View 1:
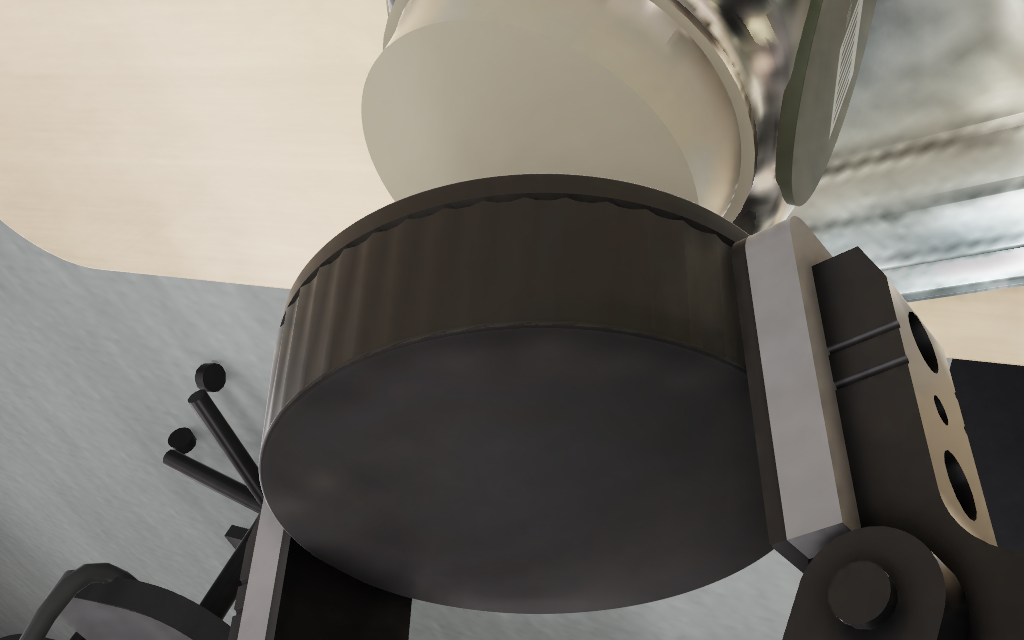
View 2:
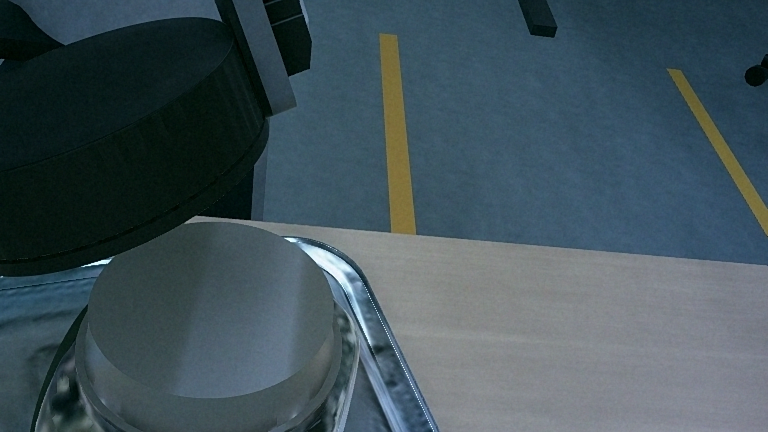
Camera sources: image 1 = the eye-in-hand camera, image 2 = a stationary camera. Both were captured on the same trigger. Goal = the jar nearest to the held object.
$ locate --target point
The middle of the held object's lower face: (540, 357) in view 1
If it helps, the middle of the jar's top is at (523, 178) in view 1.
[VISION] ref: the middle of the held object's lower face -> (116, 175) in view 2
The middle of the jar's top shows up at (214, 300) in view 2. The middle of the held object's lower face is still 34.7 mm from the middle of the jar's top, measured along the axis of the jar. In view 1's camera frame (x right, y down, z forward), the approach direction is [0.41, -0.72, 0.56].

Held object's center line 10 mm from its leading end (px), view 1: (540, 426)
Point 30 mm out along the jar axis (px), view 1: (432, 323)
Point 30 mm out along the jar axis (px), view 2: (217, 198)
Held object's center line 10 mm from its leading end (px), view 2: (94, 131)
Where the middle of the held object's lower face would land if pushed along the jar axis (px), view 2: (126, 297)
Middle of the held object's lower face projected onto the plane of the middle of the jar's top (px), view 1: (639, 174)
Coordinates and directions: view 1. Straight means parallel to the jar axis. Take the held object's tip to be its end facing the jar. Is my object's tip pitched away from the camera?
Yes.
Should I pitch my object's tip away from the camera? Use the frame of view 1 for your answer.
No.
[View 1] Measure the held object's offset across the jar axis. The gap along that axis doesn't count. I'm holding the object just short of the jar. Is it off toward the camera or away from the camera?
It's off toward the camera.
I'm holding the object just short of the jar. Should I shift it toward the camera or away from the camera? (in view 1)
I should shift it away from the camera.
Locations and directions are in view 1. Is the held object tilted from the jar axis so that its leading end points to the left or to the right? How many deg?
22° left
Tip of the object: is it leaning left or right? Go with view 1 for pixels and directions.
Left.
